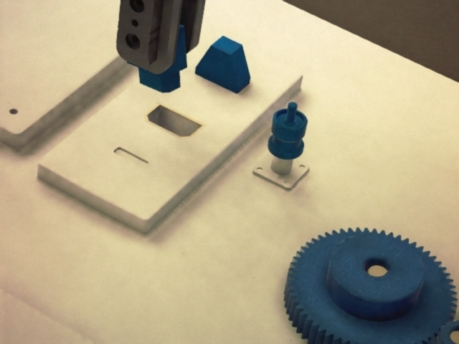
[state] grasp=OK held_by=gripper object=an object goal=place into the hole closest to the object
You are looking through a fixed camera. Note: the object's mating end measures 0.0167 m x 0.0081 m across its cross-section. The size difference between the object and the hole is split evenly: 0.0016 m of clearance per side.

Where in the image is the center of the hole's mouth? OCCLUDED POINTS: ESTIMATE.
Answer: [173, 121]
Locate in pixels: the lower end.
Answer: [158, 84]
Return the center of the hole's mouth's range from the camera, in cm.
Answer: 64.5 cm
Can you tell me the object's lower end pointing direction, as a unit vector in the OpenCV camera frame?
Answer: [0.05, 0.86, 0.51]
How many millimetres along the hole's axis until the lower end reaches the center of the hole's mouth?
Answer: 20.1 mm
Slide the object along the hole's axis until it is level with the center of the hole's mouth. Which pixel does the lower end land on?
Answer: [153, 124]
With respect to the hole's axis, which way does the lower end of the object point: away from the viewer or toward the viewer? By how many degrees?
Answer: 10° toward
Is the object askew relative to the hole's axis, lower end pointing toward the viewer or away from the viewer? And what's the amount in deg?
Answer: 10° toward
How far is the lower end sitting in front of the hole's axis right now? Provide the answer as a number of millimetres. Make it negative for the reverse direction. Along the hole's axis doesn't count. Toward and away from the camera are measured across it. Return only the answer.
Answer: 3.3
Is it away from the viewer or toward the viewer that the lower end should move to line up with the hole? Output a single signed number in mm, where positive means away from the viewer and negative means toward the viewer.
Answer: 3.3
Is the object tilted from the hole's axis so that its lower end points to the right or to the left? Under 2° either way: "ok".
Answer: right
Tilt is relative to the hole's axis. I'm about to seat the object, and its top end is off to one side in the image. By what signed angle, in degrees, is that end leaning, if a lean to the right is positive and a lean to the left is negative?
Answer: -10°
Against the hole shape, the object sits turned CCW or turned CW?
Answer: CW
